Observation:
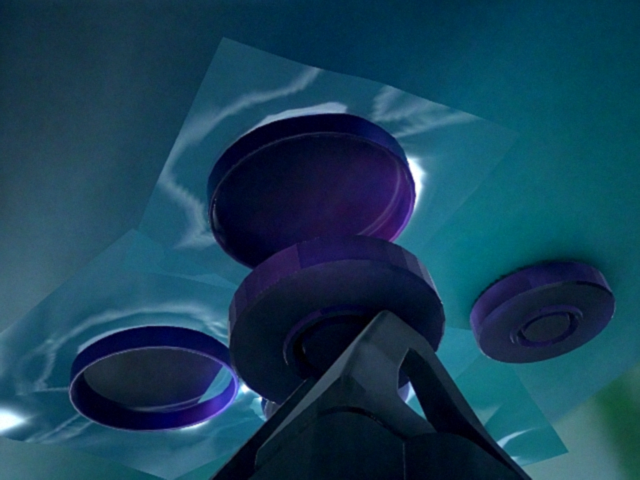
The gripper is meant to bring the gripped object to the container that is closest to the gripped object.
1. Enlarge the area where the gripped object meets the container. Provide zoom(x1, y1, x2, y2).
zoom(90, 40, 460, 410)
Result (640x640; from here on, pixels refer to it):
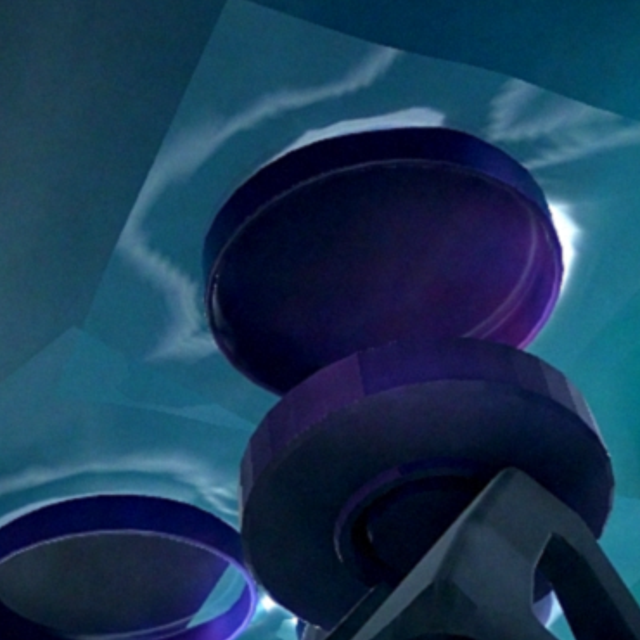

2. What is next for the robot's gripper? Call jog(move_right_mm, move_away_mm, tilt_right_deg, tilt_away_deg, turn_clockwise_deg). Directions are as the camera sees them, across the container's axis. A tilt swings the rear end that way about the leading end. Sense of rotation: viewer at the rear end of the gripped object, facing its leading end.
jog(0.0, 0.1, -2, 9, 0)
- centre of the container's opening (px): (386,299)
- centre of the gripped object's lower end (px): (418,468)
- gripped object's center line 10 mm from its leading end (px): (429,517)
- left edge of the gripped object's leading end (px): (243,504)
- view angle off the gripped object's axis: 46°
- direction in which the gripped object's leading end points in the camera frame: [-0.15, -0.64, 0.76]
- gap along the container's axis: 36 mm
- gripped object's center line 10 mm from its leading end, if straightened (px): (428,523)
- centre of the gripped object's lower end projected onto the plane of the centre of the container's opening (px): (386,298)
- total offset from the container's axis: 0 mm
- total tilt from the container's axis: 9°
